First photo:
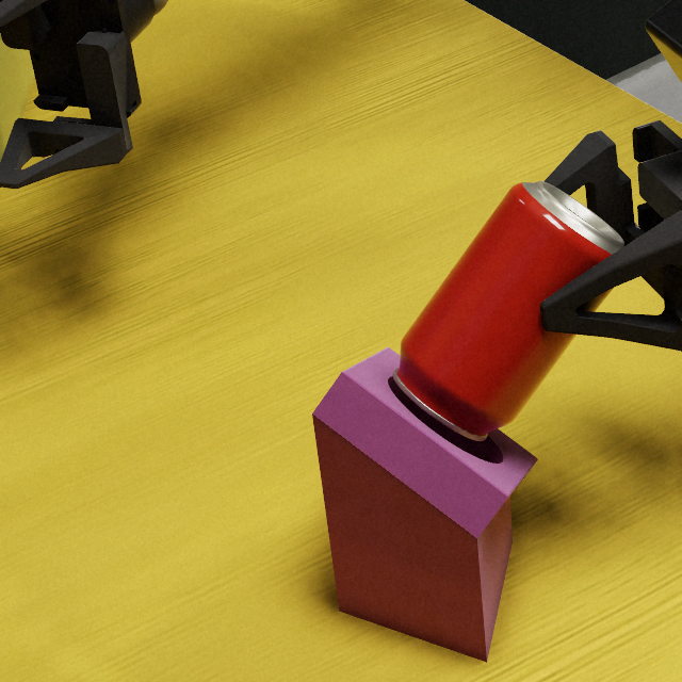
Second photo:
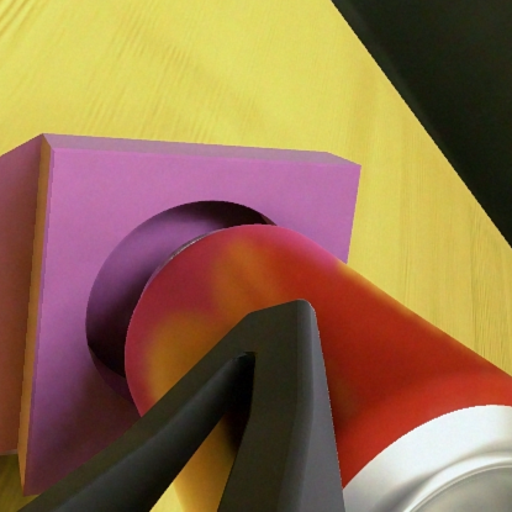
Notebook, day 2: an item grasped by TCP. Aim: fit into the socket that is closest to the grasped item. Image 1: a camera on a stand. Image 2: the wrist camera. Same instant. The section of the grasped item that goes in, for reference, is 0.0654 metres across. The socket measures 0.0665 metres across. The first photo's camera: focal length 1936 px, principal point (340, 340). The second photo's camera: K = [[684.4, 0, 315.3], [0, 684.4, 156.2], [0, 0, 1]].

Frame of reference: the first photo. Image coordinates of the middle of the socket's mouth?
(445, 419)
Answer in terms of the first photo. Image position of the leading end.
(438, 407)
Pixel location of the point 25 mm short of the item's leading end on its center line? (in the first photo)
(468, 365)
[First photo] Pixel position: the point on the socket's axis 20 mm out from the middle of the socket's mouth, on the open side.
(470, 385)
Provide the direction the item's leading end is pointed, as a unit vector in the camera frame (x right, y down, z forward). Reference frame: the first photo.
[-0.56, 0.80, 0.22]
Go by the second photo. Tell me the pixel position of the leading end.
(224, 313)
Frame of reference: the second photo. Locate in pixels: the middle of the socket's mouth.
(202, 309)
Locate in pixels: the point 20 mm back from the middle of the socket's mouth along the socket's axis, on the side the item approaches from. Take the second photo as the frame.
(224, 337)
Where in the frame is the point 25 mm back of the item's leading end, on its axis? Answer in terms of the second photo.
(255, 349)
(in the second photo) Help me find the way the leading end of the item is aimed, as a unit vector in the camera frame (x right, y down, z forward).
[-0.44, -0.19, 0.88]
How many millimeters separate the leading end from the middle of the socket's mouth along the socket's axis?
2.3 mm
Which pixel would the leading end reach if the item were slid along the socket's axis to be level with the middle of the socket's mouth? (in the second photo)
(222, 310)
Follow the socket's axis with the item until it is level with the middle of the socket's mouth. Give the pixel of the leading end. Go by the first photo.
(435, 411)
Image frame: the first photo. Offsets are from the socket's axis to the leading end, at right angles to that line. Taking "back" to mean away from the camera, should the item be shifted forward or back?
forward
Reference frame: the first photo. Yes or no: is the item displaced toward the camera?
No
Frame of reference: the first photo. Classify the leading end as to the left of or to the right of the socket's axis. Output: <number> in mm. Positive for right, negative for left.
-6.3
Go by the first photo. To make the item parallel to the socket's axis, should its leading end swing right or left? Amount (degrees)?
0 deg
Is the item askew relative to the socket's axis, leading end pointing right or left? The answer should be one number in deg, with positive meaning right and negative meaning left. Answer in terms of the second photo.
0
